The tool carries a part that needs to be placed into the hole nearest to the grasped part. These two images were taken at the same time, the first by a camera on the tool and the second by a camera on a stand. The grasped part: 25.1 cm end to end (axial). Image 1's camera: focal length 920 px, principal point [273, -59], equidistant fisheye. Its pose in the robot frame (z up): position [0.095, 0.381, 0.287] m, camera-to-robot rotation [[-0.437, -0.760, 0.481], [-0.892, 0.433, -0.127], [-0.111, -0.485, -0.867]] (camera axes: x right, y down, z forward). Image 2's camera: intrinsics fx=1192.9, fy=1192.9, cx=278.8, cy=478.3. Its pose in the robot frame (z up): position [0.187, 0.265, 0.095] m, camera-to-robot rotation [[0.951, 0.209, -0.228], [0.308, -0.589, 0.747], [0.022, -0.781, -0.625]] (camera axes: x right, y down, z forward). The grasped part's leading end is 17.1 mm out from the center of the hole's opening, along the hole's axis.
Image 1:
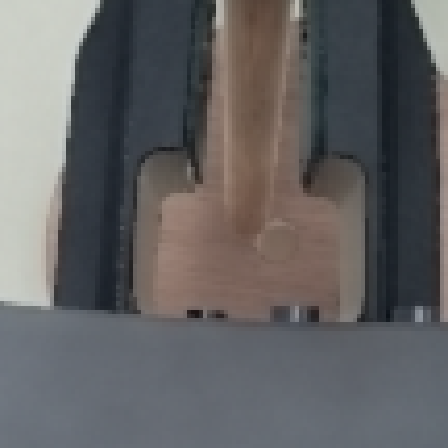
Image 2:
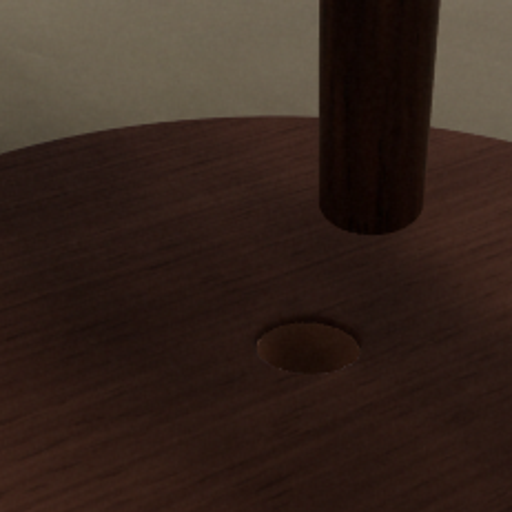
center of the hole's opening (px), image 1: [276, 239]
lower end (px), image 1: [247, 217]
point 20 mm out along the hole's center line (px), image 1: [268, 226]
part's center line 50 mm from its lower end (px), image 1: [250, 154]
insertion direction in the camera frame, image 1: [0.11, 0.49, 0.87]
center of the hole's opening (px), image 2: [308, 342]
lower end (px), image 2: [370, 206]
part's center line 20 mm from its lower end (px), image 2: [377, 42]
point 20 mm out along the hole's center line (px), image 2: [315, 189]
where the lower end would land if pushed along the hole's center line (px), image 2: [361, 334]
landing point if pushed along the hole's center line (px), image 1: [255, 229]
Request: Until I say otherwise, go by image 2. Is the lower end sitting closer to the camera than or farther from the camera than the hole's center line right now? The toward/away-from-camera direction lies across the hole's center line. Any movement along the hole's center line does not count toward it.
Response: farther
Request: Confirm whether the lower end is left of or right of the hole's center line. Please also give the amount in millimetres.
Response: right, 6.4 mm
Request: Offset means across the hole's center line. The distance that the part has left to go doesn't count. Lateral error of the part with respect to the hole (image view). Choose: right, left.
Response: Right
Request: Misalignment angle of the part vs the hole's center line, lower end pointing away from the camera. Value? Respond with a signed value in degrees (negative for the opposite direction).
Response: 10
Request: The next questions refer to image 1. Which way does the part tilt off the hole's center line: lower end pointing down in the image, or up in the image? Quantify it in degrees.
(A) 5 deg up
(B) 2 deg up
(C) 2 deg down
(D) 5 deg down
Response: D
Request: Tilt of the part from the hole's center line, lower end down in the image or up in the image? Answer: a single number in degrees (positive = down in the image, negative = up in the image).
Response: 5
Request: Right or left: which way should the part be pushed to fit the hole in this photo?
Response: It should be pushed to the right.
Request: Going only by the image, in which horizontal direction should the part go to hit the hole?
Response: Rightward
